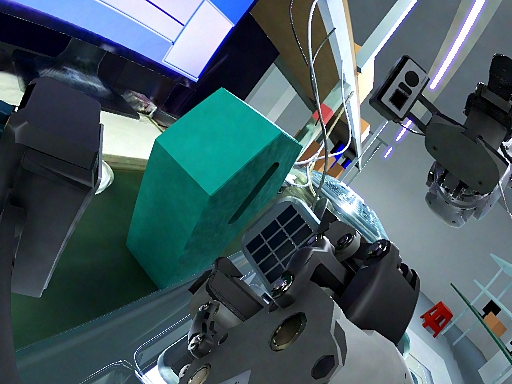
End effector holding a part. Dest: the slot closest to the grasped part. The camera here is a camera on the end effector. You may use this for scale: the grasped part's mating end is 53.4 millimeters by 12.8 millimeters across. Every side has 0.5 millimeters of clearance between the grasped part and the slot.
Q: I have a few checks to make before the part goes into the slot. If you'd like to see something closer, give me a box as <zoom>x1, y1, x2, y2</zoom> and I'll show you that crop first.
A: <zoom>180, 120, 320, 260</zoom>
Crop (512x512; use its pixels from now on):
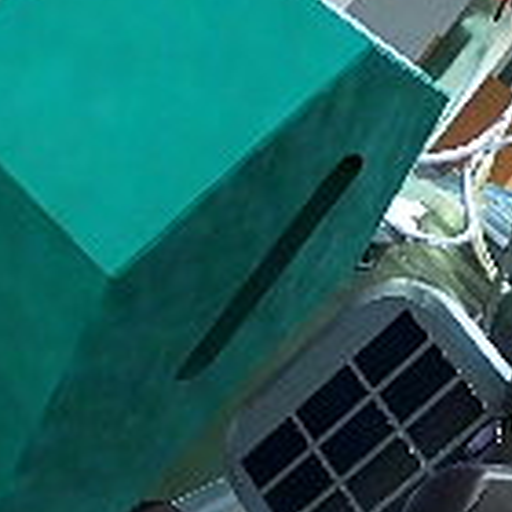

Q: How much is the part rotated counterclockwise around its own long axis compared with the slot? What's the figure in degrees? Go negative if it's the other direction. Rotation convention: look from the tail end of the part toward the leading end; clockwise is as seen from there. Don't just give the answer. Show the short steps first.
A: Across its leading end, its midline runs from (236, 418) to (383, 279)
Matched to the slot, that would run from (240, 418) to (381, 278)
So it's rolled about 3° clockwise
So: -3

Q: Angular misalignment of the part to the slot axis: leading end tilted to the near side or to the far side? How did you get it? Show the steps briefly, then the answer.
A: If it were straight, the part would be seen about 78° from end-on
It's seen about 67° from end-on
Its tail end leans 78 - 67 = 11° to the near side, so its leading end points to the far side
So: far side

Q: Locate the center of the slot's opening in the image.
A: (268, 272)

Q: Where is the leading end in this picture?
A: (308, 351)

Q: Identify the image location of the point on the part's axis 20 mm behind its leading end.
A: (369, 435)

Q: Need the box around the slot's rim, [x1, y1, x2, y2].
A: [168, 151, 369, 384]

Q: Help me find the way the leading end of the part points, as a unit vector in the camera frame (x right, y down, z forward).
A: [-0.52, -0.71, 0.48]

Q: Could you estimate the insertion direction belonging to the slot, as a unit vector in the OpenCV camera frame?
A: [-0.71, -0.64, 0.29]

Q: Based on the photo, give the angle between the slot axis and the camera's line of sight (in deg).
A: 73

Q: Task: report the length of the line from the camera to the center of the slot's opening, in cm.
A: 17.7 cm

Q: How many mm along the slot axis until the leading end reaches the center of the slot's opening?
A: 14.7 mm

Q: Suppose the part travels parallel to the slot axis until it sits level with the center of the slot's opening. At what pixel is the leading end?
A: (252, 299)

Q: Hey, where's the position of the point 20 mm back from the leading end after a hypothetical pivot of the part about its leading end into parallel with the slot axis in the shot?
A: (387, 424)
